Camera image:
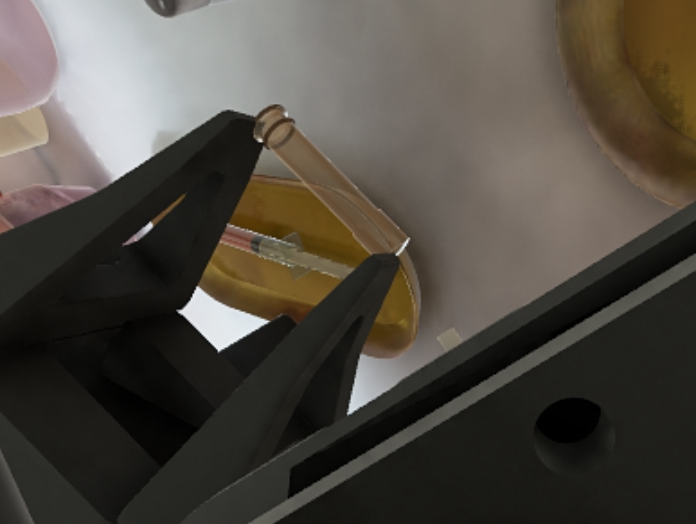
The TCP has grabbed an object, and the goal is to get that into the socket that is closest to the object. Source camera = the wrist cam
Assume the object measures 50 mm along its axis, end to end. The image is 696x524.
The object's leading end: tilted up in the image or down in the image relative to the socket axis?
Up
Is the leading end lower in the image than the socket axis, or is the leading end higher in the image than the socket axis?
Lower
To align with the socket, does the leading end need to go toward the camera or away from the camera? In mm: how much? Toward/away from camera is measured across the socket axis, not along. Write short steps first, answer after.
Leading end at (444, 331), socket at (394, 251)
Gap along the axis ≈ 22.0 mm
Pushed straight in, it lands at (370, 263)
Its miss has a component of 9.5 px toward the camera
Scale that way ≈ 0.96 px/mm
Offset = 9.5 / 0.96 = 9.9 mm
So: 9.9 mm away
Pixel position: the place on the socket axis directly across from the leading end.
(463, 314)
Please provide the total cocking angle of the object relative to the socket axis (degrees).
16
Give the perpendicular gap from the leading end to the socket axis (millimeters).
11.4
